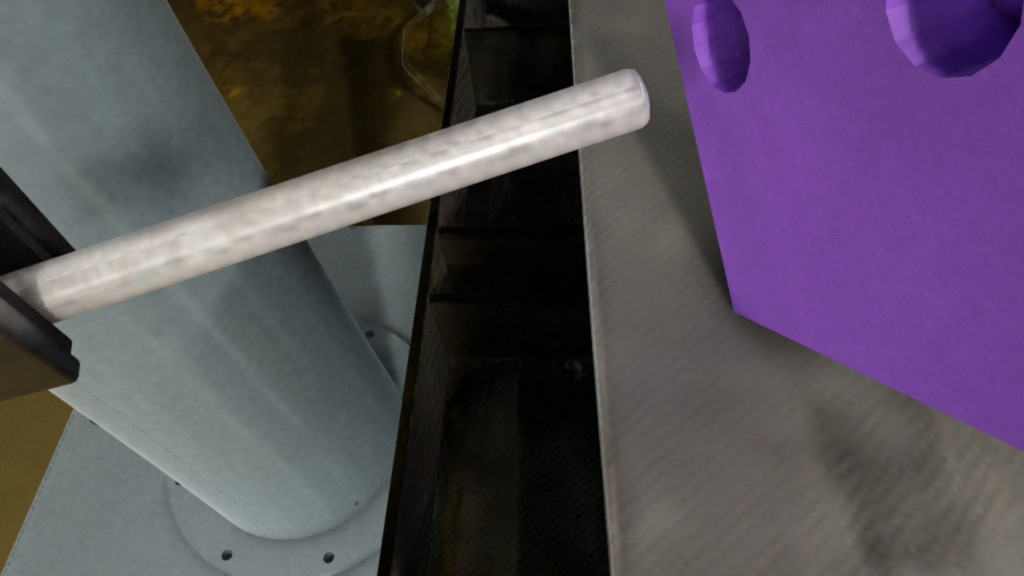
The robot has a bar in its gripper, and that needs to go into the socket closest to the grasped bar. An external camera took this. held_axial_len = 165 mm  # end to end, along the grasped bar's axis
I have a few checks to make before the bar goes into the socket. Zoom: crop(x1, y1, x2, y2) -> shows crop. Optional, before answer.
crop(410, 0, 830, 420)
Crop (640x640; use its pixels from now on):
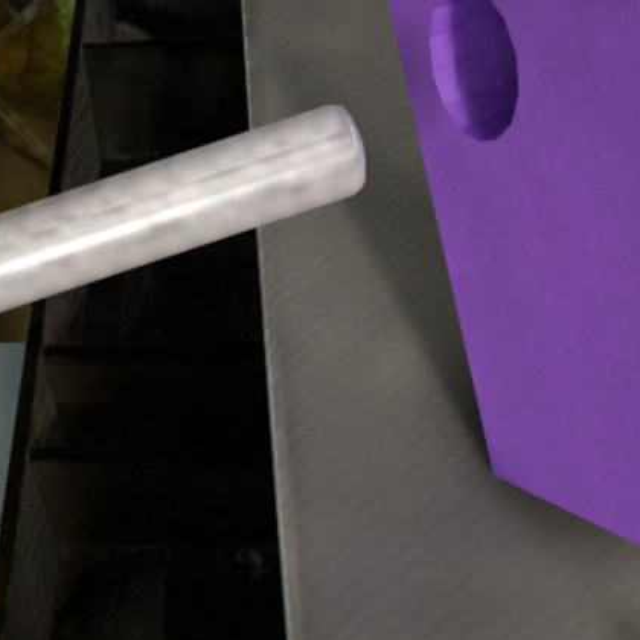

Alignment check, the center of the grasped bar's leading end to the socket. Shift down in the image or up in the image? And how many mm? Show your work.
Leading end at [353, 145], socket at [471, 65]
Gap along the axis ≈ 12.3 mm
Pushed straight in, it lands at [461, 107]
Its miss has a component of 36.5 px down in the image
Scale that way ≈ 10.37 px/mm
Offset = 36.5 / 10.37 = 3.5 mm
Answer: up, 3.5 mm

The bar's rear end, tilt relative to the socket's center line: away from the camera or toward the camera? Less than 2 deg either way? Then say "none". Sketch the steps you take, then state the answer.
If it were straight, the bar would be seen about 66° from end-on
It's seen about 74° from end-on
Its rear end leans 74 - 66 = 8° away from the camera, so its leading end points toward the camera
Answer: away

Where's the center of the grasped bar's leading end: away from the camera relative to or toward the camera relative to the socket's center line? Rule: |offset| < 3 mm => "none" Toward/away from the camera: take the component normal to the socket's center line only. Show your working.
Leading end at [353, 145], socket at [471, 65]
Gap along the axis ≈ 12.3 mm
Pushed straight in, it lands at [461, 107]
Its miss has a component of 20.3 px away from the camera
Scale that way ≈ 5.52 px/mm
Offset = 20.3 / 5.52 = 3.7 mm
Answer: away
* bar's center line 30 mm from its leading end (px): [66, 237]
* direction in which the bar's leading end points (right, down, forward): [0.95, -0.31, 0.02]
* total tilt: 9 deg
